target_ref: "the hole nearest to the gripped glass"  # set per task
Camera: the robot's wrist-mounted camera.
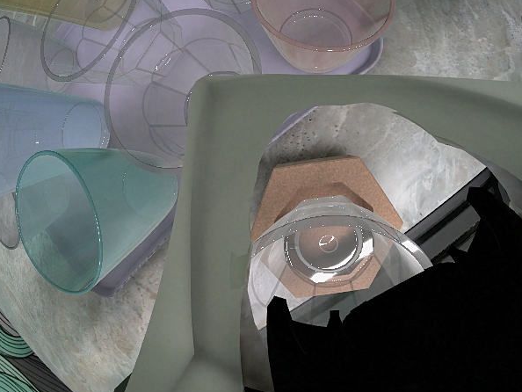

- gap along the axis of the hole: 0.64 cm
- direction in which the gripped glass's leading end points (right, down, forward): [0.11, -0.32, 0.94]
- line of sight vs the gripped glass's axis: 20 degrees

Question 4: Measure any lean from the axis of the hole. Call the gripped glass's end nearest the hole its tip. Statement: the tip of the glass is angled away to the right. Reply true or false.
true

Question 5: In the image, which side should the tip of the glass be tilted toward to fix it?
Left

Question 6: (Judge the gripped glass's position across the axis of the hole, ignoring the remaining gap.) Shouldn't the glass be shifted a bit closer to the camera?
Yes

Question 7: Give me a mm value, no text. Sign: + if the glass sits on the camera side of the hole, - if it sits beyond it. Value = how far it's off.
-3.7
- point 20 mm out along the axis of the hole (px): [329, 244]
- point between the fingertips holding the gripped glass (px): [331, 290]
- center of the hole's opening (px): [326, 233]
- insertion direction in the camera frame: [0.03, -0.33, 0.94]

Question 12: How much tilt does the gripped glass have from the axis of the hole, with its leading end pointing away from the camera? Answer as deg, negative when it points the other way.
2

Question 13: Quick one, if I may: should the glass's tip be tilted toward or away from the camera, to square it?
Toward
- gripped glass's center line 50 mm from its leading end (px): [331, 277]
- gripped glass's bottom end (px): [328, 241]
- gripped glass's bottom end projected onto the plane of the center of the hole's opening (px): [327, 238]
